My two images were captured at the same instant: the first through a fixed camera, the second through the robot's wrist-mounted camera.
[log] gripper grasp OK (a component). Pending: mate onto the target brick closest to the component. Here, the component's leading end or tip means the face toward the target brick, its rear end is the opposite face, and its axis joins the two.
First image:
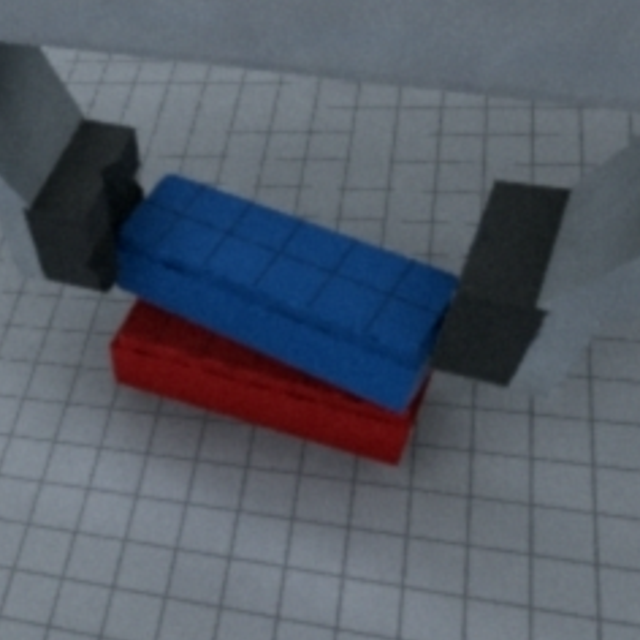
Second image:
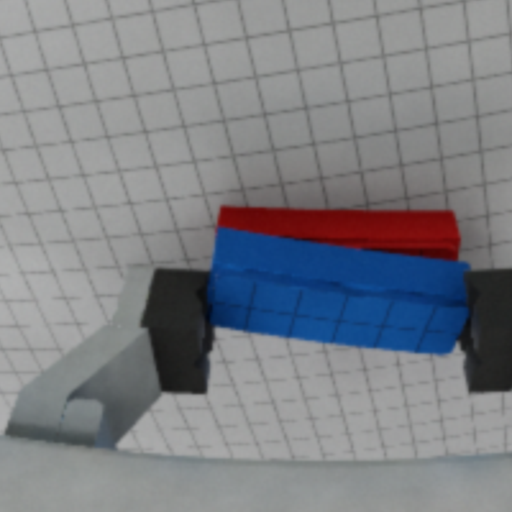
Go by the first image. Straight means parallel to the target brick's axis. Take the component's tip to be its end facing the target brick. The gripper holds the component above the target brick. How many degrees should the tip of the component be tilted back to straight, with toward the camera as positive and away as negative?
+4°
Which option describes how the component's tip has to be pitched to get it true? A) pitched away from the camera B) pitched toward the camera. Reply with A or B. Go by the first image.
B
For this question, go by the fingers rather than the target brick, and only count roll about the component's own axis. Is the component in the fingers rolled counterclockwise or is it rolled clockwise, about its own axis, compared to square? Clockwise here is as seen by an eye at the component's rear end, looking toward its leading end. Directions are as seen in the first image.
Clockwise
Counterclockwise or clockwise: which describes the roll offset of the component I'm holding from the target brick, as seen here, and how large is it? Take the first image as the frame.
Clockwise, 10°.
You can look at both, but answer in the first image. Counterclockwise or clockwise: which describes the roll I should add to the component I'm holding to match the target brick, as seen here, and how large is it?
Counterclockwise, 10°.
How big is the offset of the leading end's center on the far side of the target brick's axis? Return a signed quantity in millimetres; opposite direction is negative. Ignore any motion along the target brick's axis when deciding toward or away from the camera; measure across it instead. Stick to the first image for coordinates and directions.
3
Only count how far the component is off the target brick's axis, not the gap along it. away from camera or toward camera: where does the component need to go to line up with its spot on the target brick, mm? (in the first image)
toward camera, 3 mm
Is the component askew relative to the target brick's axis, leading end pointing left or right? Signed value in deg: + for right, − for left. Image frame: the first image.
1
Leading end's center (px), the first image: (275,307)
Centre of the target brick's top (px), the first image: (267,338)
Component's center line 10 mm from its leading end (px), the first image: (278,260)
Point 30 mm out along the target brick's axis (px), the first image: (281,171)
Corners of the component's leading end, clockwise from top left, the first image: (170,219), (456,330), (401,414), (116,287)
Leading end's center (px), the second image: (337,277)
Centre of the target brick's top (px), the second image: (337,275)
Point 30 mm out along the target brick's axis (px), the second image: (341,387)
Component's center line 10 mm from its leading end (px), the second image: (339,314)
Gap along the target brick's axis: 4 mm
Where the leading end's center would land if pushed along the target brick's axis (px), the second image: (337,264)
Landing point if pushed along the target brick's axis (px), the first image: (273,325)
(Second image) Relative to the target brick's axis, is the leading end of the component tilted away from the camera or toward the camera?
Toward
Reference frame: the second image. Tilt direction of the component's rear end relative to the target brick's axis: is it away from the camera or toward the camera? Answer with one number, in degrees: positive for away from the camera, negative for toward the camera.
4
